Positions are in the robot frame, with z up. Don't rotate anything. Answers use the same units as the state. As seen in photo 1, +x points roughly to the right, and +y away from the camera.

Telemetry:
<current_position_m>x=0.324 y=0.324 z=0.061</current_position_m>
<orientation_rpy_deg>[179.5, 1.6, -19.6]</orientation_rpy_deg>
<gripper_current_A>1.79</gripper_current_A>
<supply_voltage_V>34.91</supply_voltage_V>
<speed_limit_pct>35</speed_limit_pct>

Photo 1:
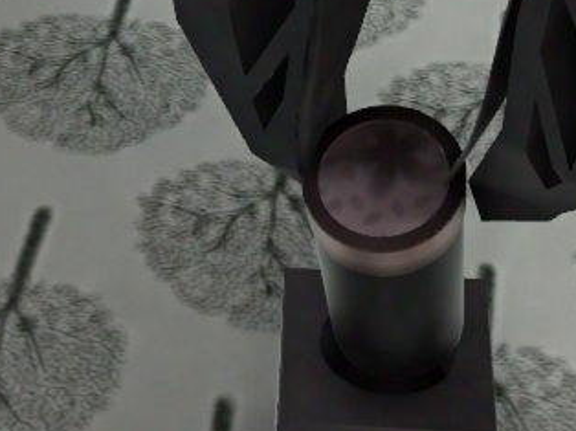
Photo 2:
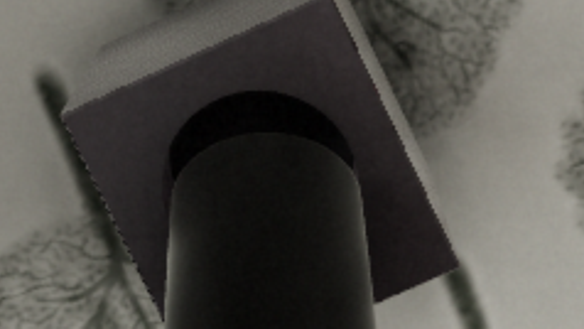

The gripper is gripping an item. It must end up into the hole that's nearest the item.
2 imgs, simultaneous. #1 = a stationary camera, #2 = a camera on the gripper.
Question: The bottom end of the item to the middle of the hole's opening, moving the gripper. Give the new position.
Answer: x=0.323 y=0.324 z=0.055

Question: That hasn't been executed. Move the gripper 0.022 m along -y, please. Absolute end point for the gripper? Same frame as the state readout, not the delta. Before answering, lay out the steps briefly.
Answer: Now at x=0.324 y=0.324 z=0.061
Move by x=0.000 y=-0.022 z=0.000
x: 0.324 + 0.000 = 0.324
y: 0.324 - 0.022 = 0.302
z: 0.061 + 0.000 = 0.061
Final answer: x=0.324 y=0.302 z=0.061

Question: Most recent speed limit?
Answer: 35%
